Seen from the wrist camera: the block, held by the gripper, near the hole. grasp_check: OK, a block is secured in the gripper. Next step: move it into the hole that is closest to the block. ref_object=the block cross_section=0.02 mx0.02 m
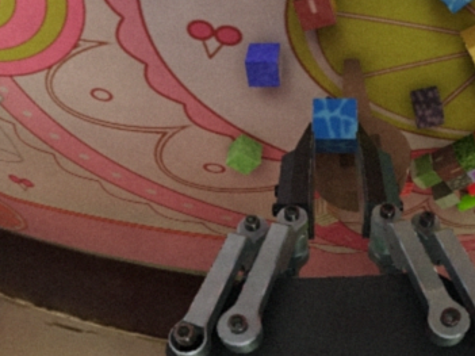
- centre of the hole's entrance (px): (360,150)
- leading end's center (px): (334,134)
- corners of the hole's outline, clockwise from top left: (338,134), (379,134), (384,166), (339,167)
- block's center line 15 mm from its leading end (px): (334,122)
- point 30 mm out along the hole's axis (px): (364,106)
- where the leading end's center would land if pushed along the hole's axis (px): (333,147)
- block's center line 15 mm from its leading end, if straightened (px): (334,112)

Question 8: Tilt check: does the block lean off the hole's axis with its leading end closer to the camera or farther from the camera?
farther

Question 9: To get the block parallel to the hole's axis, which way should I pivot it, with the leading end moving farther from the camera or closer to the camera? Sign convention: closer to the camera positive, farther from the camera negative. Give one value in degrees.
21

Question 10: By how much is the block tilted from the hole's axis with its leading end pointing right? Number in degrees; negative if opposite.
-2

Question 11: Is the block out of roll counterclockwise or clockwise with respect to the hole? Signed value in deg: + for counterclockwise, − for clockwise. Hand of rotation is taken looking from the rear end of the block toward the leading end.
-1
